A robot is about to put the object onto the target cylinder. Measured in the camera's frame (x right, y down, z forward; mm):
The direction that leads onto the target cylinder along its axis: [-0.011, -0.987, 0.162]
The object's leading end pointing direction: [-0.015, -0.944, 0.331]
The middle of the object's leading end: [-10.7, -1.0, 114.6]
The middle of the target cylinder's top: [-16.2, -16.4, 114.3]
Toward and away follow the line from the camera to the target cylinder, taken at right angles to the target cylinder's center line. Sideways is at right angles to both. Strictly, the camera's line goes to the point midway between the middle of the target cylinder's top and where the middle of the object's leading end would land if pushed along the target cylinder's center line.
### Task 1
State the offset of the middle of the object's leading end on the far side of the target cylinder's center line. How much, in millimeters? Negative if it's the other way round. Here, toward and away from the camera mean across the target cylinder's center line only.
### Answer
+2.1

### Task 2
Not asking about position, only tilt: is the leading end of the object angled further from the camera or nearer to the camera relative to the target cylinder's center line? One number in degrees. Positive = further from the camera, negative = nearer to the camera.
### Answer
+10

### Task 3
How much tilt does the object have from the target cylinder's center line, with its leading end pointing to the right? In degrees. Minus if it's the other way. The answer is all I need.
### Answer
+1

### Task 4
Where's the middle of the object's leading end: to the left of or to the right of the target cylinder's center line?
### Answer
right
